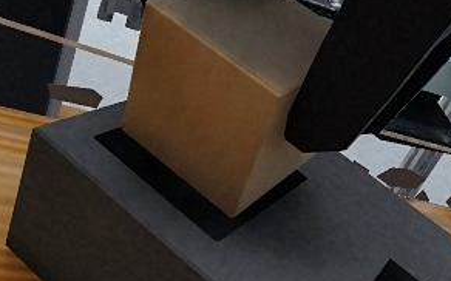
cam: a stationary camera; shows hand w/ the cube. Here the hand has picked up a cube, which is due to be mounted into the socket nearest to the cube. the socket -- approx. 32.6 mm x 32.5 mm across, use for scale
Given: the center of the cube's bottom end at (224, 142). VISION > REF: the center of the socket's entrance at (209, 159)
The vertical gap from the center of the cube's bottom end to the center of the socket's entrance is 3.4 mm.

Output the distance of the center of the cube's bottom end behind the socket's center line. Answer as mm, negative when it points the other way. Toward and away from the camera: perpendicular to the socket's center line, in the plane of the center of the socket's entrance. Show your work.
Leading end at (224, 142), socket at (209, 159)
Gap along the axis ≈ 3.4 mm
Pushed straight in, it lands at (219, 155)
Its miss has a component of 7.7 px away from the viewer
Scale that way ≈ 2.83 px/mm
Offset = 7.7 / 2.83 = 2.7 mm
Answer: 2.7
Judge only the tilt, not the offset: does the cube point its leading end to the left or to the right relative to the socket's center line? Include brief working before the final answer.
Leading end at (224, 142)
20 mm back along its center line: (250, 66)
If it were straight, that would be at (259, 64)
The difference has a component of 7.0 px to the left
At about 5.29 px/mm, that's 7.0 / 5.29 = 1.3 mm
Its back end leans asin(1.3 / 20) = 4° that way, so its leading end points to the right
Answer: right
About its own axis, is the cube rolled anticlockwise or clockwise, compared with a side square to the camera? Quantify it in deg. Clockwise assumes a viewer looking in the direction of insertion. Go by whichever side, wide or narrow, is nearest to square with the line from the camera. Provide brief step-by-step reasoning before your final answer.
Across its leading end, its midline runs from (174, 104) to (278, 184)
Square to the camera, that would run from (155, 120) to (291, 164)
So it's rolled about 29° clockwise
Answer: clockwise, 29°
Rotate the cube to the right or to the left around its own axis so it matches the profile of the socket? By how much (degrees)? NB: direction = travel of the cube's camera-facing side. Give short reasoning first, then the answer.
Across its leading end, its midline runs from (174, 104) to (278, 184)
Matched to the socket, that would run from (174, 103) to (278, 184)
So it's rolled about 0°
Answer: 0°
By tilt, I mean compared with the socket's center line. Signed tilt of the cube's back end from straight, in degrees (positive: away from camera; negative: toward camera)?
-7°
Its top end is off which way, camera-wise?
Toward the camera.
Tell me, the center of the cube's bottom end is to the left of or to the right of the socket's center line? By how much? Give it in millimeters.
right, 1.5 mm
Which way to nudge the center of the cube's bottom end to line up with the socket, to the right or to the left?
left
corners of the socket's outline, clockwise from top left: (91, 136), (203, 98), (308, 178), (217, 242)
